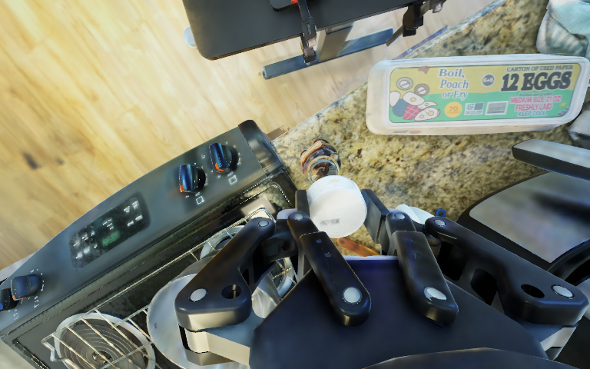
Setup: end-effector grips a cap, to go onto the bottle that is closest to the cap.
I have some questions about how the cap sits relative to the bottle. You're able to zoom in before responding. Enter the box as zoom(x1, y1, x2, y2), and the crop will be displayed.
zoom(250, 100, 400, 250)
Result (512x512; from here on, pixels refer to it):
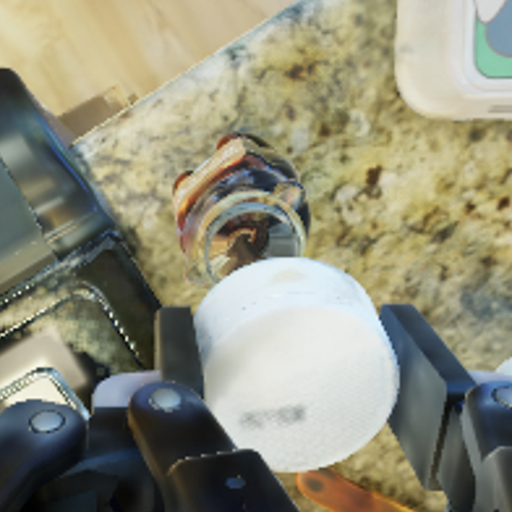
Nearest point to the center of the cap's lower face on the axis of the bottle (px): (298, 382)
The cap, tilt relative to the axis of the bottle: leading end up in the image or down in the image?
Up
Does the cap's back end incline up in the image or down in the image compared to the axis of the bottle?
Down
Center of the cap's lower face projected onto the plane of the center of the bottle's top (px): (243, 230)
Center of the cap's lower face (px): (282, 342)
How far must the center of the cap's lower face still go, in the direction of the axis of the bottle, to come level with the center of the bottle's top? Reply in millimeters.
Can't tell exactly at this size: roughly 96 to 125 mm. A closer look would help.
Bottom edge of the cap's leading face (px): (275, 420)
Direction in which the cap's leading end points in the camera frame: [-0.02, -0.46, 0.89]
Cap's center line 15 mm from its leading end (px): (294, 382)
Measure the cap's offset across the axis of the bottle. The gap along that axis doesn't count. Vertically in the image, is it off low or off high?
High
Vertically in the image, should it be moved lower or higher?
Lower
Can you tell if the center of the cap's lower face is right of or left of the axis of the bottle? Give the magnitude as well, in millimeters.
Left, 4 mm
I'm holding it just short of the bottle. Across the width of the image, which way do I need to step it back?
To the right.
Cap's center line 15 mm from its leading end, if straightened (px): (291, 369)
